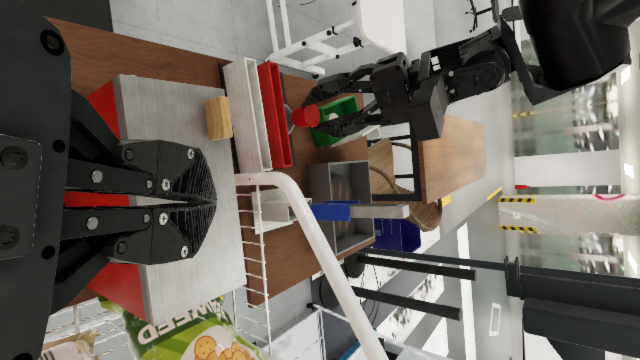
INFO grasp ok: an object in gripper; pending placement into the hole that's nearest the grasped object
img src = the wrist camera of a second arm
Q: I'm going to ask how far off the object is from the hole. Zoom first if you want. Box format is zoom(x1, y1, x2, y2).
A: zoom(250, 70, 350, 170)
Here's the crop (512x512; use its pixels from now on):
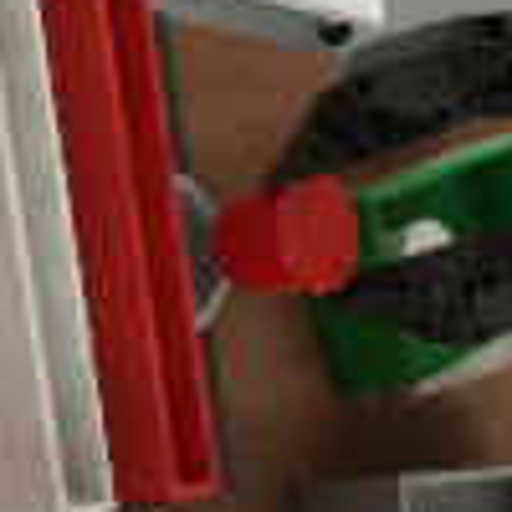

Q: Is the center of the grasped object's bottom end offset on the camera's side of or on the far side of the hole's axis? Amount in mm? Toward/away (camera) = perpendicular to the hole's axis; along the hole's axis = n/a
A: Unclear from this view: probably between 0.0 mm and 11.0 mm to the far side. A closer look or another angle would help.

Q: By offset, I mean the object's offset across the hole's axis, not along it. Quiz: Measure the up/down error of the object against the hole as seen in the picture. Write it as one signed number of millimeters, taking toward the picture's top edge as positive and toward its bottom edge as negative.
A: -3.5 mm

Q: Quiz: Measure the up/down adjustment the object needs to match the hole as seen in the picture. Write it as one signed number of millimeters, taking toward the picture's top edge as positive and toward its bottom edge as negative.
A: +3.5 mm

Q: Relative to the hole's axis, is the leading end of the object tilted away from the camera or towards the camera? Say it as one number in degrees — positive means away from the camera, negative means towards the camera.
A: 1

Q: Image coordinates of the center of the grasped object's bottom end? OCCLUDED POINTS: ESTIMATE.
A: (245, 245)

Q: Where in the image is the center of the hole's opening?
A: (175, 251)

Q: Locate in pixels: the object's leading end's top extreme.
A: (234, 198)

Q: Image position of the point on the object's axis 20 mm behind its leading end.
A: (289, 236)

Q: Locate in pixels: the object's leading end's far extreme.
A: (276, 238)

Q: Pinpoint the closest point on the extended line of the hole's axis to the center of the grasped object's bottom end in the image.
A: (239, 236)

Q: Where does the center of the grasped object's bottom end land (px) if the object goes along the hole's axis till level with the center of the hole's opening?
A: (181, 260)
